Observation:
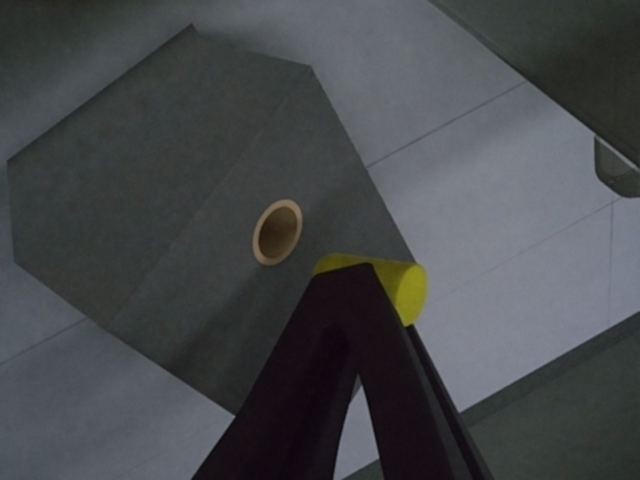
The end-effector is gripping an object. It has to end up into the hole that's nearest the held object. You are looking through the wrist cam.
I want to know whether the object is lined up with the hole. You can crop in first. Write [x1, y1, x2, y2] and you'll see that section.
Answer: [130, 140, 410, 420]
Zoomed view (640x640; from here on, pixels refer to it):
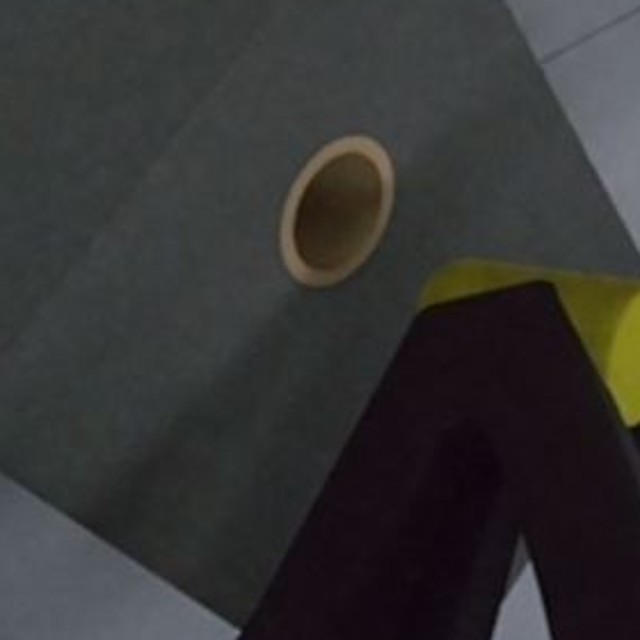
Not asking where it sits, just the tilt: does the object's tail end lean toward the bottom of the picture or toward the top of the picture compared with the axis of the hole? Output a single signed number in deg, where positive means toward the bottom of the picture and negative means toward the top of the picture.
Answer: -10
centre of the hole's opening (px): (339, 212)
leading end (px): (428, 302)
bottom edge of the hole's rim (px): (311, 269)
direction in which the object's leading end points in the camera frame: [-0.79, -0.16, 0.58]
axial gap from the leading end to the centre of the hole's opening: 15 mm
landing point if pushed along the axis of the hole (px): (322, 251)
